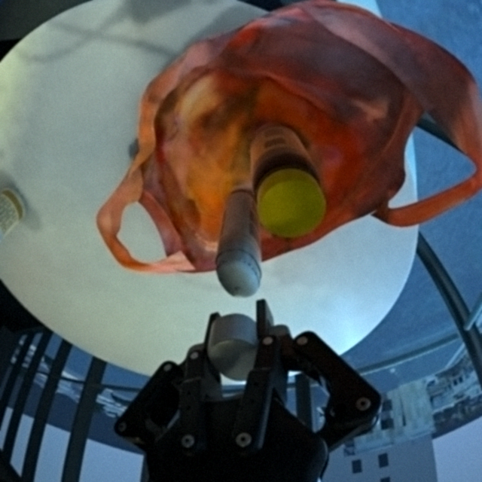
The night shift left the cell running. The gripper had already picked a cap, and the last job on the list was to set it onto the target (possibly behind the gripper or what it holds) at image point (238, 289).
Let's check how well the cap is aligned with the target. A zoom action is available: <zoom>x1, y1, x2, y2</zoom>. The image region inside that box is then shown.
<zoom>160, 260, 280, 380</zoom>
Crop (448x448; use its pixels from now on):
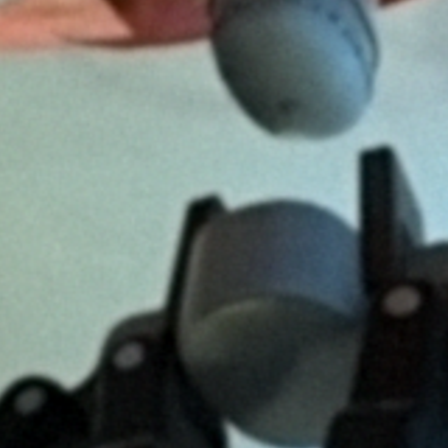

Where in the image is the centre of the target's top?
[291, 108]

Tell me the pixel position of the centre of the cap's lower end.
[296, 291]

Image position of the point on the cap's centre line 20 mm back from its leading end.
[292, 379]

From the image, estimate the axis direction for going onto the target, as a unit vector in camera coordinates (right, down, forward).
[0.03, -0.64, 0.76]

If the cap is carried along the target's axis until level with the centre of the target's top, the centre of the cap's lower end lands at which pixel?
[302, 135]

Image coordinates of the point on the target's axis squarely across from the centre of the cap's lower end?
[282, 268]

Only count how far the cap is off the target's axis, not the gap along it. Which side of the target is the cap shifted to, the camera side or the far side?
The far side, 8.3 mm.

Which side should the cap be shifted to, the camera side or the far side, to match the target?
The camera side, 8.3 mm.

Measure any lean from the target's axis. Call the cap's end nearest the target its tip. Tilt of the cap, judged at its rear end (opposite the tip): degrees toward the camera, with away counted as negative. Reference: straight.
17°

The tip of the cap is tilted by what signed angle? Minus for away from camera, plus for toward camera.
-17°

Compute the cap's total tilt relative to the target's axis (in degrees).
17°
